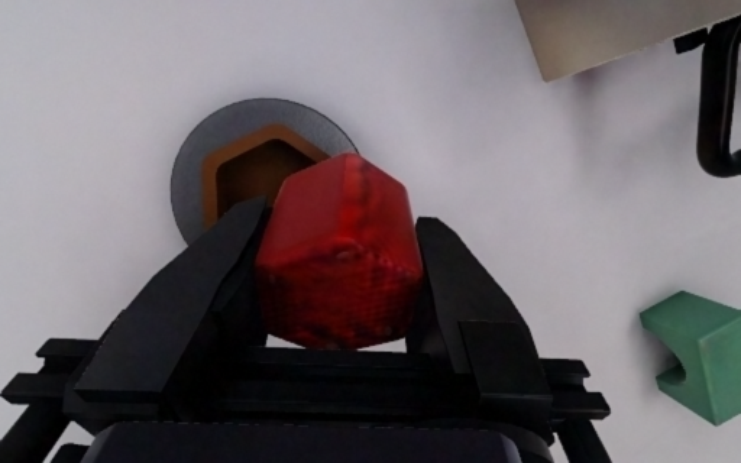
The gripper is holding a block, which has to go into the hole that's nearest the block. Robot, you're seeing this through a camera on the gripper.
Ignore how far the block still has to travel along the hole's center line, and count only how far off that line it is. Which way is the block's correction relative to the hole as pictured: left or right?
Left

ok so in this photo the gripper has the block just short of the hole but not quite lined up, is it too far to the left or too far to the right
too far to the right

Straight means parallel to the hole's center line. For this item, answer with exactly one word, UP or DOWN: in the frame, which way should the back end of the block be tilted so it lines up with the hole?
UP

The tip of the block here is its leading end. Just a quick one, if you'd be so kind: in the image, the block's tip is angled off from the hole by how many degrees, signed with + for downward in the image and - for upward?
-26°

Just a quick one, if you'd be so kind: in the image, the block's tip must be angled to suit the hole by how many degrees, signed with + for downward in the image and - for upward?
+26°

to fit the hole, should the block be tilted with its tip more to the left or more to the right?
left

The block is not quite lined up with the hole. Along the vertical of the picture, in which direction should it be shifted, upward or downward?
Upward
